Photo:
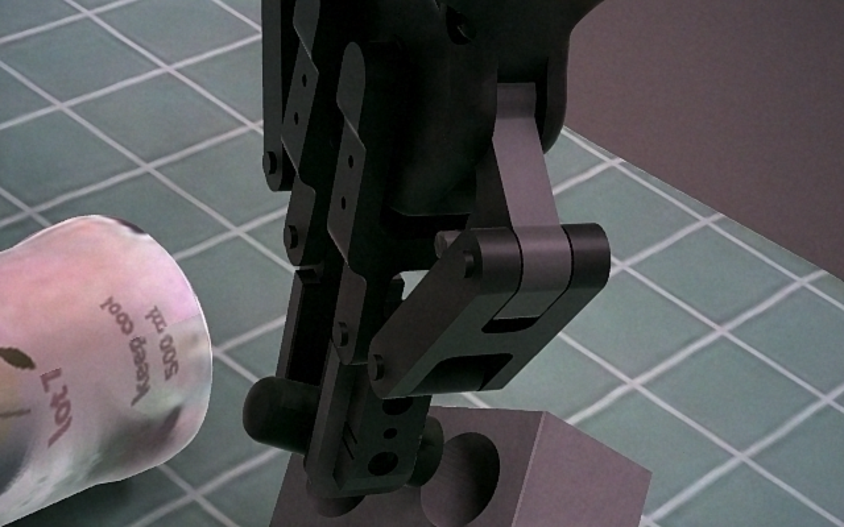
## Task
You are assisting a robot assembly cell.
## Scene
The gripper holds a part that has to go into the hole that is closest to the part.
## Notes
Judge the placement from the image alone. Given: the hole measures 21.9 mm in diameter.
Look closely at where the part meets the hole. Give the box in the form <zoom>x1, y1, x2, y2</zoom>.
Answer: <zoom>130, 147, 510, 527</zoom>
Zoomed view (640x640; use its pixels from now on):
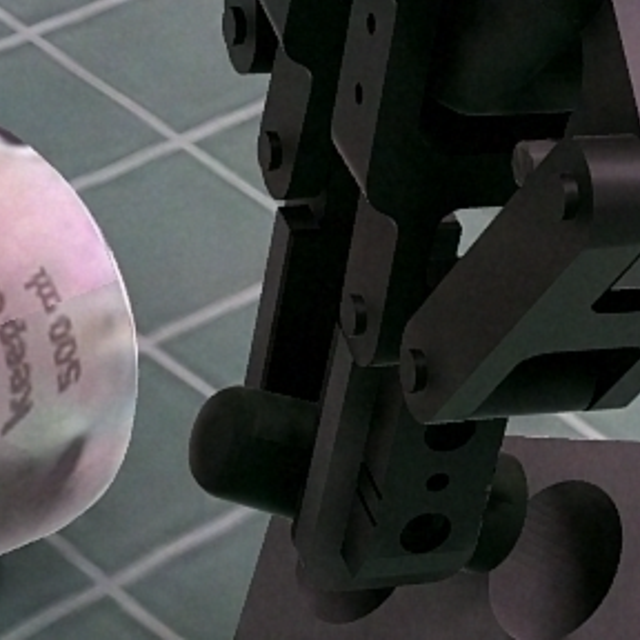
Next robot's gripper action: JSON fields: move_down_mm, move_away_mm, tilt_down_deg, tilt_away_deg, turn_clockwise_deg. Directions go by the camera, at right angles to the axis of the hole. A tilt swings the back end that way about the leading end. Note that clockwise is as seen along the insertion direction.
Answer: {"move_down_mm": 1.6, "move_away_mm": -8.9, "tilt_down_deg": -10, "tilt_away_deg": -6, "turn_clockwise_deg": 0}
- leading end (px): (488, 511)
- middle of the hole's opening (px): (554, 561)
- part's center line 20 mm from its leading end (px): (363, 477)
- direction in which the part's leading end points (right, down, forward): [0.78, 0.26, 0.57]
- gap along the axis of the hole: 6.0 mm
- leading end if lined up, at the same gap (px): (524, 545)
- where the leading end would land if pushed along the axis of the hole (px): (518, 527)
